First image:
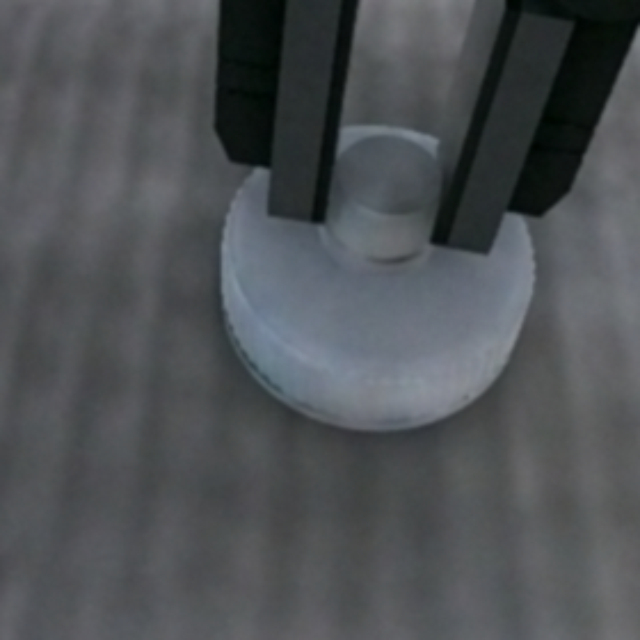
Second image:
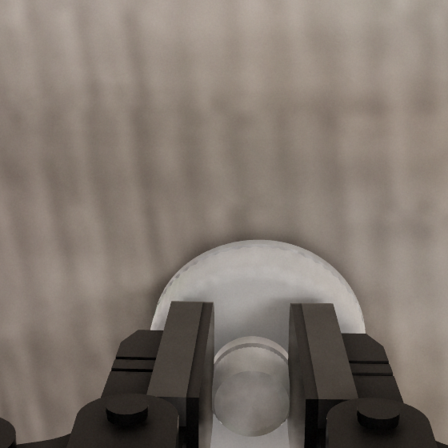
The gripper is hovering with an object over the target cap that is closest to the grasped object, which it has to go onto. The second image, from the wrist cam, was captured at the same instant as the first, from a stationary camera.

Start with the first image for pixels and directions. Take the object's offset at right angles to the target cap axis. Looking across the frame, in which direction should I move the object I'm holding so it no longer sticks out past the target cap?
To the right.

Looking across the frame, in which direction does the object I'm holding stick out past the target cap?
To the left.

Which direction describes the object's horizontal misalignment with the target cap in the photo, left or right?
Left

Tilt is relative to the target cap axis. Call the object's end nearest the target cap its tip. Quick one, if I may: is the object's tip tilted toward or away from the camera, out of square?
Toward

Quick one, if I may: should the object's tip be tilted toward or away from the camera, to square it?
Away

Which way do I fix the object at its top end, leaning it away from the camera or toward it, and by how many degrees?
Toward the camera, 2°
